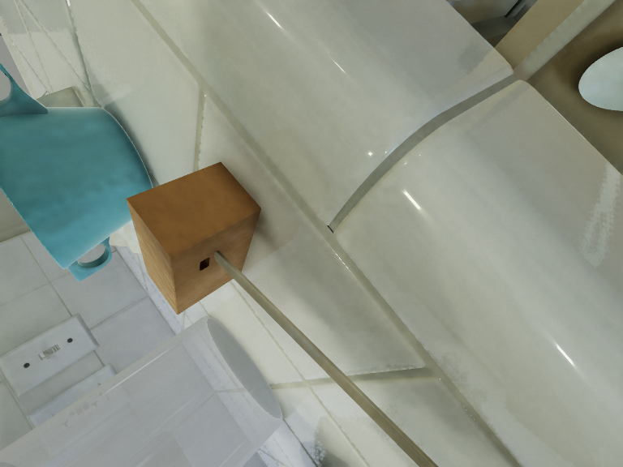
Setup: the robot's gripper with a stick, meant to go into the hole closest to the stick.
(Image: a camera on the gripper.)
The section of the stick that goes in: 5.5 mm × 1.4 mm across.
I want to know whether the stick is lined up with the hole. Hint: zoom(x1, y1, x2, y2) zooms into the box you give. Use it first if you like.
zoom(150, 210, 280, 340)
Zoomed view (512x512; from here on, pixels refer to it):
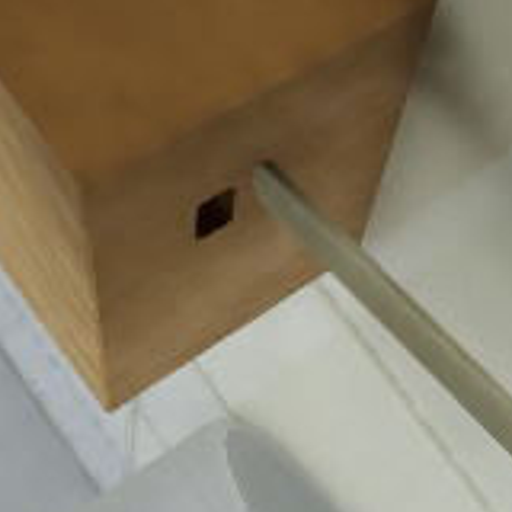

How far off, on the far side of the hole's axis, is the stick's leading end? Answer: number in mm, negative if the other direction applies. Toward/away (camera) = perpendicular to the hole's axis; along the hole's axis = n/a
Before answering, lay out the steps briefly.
Leading end at (259, 173), hole at (215, 213)
Gap along the axis ≈ 0.8 mm
Pushed straight in, it lands at (254, 167)
Its miss has a component of 14.9 px closer to the camera
Scale that way ≈ 3.74 px/mm
Offset = 14.9 / 3.74 = 4.0 mm
So: -4.0

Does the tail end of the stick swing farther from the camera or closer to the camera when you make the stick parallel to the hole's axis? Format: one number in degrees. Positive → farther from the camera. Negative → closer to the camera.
12

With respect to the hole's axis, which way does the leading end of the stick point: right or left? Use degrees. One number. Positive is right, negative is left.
-5
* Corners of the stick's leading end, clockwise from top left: (253, 157), (265, 151), (264, 189), (252, 195)
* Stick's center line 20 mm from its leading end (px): (400, 314)
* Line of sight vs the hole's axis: 70°
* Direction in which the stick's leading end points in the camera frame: [-0.72, -0.58, 0.38]
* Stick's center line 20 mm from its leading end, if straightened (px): (392, 341)
